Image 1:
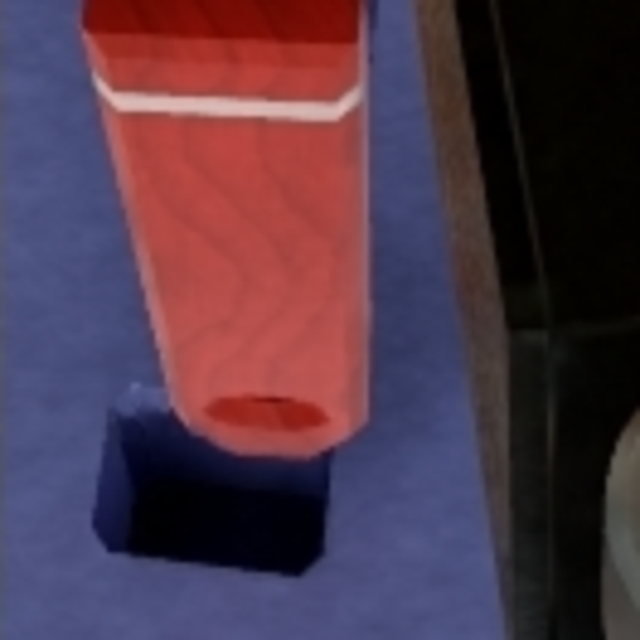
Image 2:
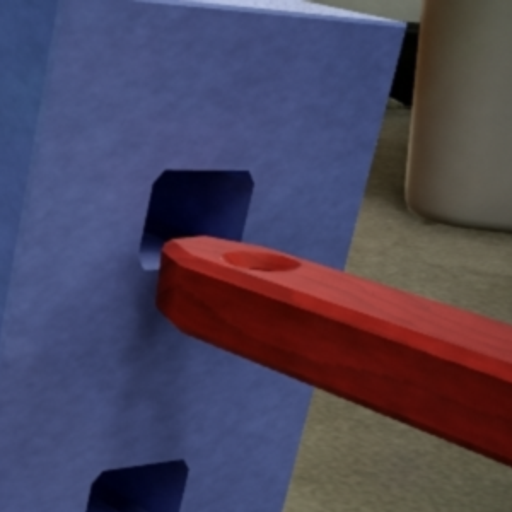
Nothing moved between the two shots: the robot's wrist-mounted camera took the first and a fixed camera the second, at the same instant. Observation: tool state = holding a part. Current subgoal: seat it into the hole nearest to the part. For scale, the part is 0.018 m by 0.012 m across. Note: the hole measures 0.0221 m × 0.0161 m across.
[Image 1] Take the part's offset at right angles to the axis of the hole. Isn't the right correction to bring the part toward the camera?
Yes
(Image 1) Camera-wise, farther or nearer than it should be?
Farther
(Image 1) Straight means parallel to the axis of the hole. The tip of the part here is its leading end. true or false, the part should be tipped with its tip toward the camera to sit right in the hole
true
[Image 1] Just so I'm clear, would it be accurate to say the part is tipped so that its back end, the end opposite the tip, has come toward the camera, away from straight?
Yes
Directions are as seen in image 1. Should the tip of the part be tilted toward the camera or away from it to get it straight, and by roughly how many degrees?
Toward the camera, 4°
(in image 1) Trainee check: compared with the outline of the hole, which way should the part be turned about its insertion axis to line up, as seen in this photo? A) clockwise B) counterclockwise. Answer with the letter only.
A
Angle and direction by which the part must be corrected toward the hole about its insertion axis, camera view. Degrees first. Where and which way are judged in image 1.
3° clockwise
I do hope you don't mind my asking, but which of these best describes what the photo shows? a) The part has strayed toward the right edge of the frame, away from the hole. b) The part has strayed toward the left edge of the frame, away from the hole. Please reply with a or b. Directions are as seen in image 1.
a
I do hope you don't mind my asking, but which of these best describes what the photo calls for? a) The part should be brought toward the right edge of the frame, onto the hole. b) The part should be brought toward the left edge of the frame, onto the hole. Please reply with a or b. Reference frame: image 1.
b
